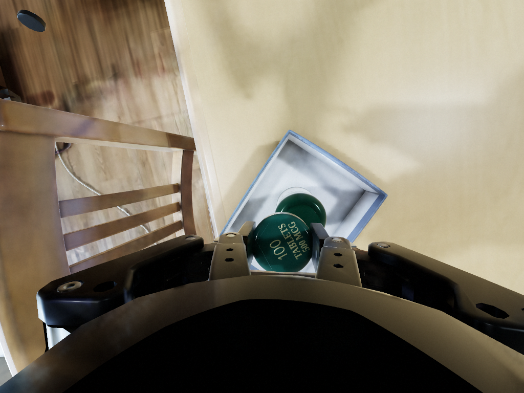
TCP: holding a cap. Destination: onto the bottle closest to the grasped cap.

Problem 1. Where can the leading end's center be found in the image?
(282, 239)
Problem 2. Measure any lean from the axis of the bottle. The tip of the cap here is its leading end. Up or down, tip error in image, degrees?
Down 6°
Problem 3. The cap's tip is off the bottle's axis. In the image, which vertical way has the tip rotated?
Down
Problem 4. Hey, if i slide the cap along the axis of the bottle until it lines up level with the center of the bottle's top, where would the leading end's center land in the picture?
(282, 226)
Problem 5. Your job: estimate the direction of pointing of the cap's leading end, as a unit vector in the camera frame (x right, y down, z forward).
[0.10, -0.02, 0.99]
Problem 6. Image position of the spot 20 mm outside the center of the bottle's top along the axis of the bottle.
(304, 232)
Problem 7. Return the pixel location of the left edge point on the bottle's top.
(284, 225)
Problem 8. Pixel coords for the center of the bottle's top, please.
(302, 225)
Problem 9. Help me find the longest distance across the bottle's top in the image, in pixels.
37 px
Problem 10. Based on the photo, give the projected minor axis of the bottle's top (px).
35 px
